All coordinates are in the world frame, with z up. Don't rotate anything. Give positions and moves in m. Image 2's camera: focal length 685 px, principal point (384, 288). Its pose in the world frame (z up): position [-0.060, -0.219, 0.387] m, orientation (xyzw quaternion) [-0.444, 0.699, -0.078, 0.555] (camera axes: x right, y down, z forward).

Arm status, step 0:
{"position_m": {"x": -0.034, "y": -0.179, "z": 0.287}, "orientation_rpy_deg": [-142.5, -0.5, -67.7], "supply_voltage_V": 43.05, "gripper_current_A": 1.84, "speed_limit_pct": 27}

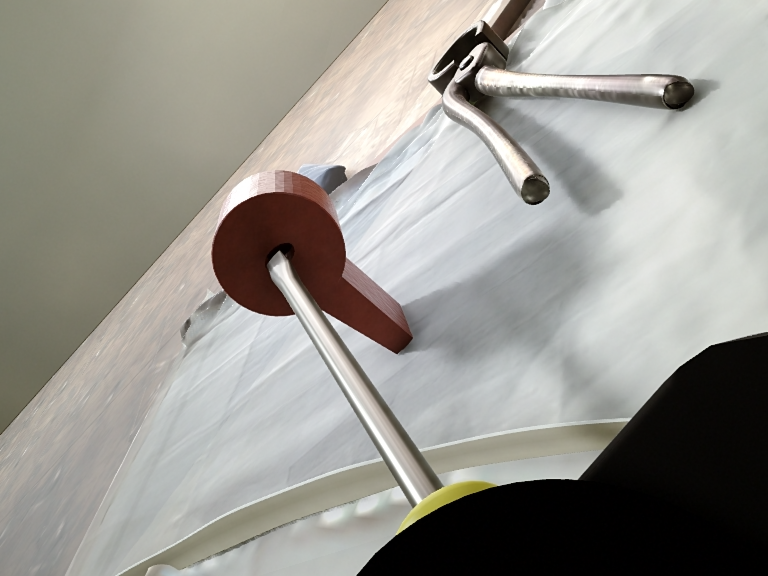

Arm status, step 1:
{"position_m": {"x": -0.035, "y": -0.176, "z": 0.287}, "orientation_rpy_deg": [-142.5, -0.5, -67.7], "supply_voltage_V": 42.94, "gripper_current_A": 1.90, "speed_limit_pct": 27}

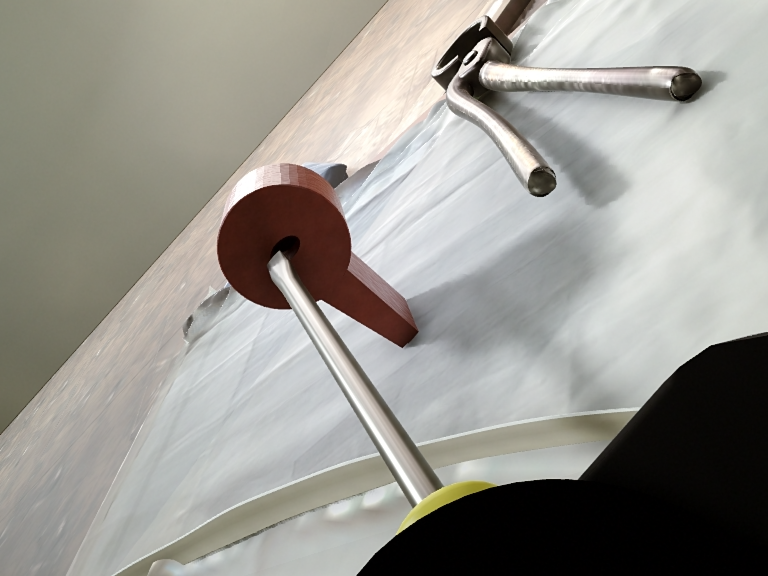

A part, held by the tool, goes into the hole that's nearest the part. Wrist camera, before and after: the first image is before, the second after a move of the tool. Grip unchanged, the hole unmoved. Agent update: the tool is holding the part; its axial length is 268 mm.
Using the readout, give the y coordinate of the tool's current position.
-0.176

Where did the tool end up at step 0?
{"x": -0.034, "y": -0.179, "z": 0.287}

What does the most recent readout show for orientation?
[-142.5, -0.5, -67.7]

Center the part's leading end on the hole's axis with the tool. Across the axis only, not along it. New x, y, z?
{"x": -0.034, "y": -0.181, "z": 0.286}
